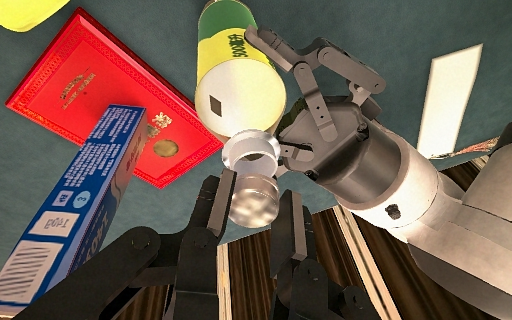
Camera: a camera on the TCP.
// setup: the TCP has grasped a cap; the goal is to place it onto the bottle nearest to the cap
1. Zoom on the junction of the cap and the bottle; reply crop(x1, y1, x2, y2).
crop(190, 120, 300, 230)
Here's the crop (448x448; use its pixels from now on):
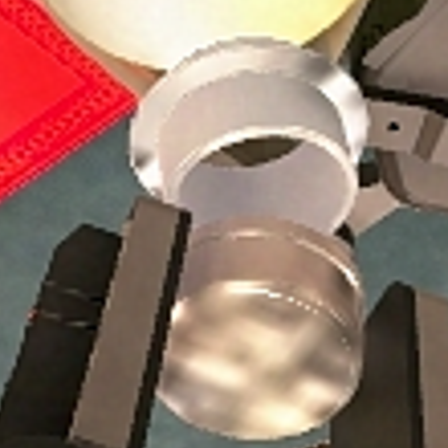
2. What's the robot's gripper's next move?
Swing the cap's back end 9° right and 11° away from the camera, pivoting on its leading end. Shift the cap 3 mm right and 13 mm toward the camera. Then push it straight on.
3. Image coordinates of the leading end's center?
(256, 299)
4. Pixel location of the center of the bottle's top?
(262, 200)
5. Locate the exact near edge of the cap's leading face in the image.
(244, 214)
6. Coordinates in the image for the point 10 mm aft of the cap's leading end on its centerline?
(253, 354)
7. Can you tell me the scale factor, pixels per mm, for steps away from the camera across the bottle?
5.5
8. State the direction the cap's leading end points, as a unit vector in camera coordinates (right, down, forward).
[0.04, -0.57, 0.82]
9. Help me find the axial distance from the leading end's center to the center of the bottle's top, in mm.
5 mm
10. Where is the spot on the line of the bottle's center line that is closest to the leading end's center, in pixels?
(267, 232)
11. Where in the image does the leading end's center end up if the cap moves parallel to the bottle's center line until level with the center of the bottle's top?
(251, 267)
